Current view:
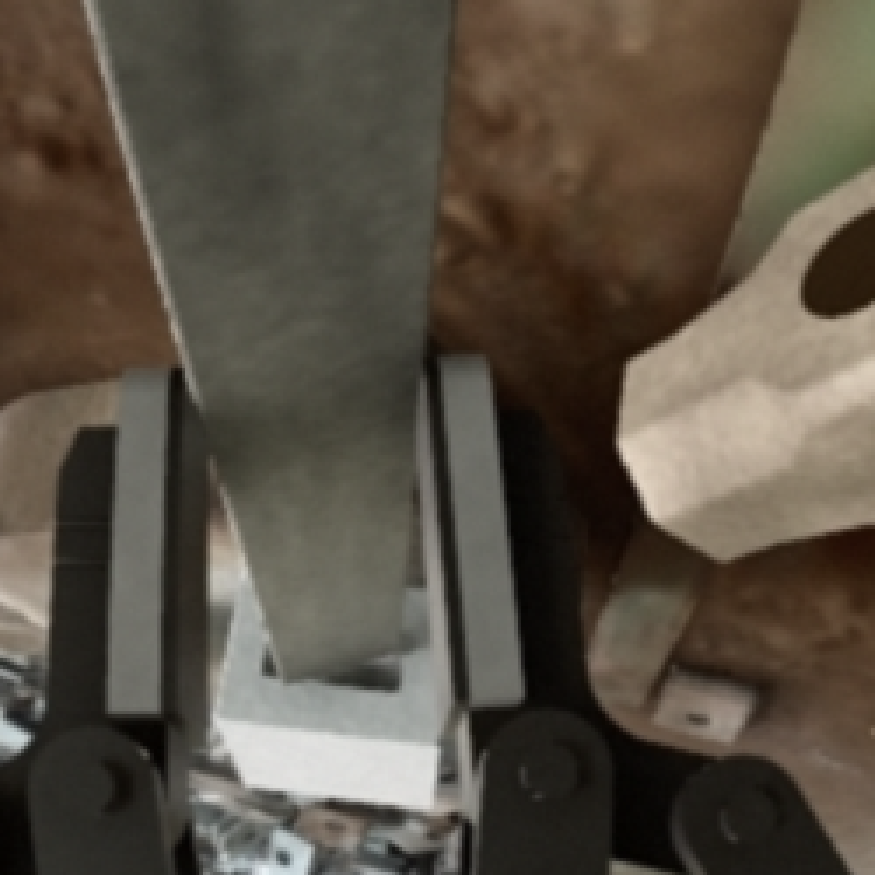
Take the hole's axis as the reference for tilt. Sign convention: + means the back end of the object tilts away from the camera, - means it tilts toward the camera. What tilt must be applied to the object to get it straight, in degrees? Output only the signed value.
+7
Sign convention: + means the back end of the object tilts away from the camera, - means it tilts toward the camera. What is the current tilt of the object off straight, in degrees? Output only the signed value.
-7
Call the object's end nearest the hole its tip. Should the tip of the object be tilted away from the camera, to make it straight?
No
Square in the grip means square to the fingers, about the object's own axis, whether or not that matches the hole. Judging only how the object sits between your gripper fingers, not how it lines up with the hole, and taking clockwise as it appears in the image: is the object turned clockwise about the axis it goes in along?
No
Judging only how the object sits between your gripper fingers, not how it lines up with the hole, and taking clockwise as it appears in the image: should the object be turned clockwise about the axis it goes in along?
Yes
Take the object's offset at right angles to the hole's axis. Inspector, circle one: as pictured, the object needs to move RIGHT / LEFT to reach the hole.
Left
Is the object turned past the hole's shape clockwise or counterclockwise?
counterclockwise
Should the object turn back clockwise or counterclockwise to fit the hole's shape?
clockwise
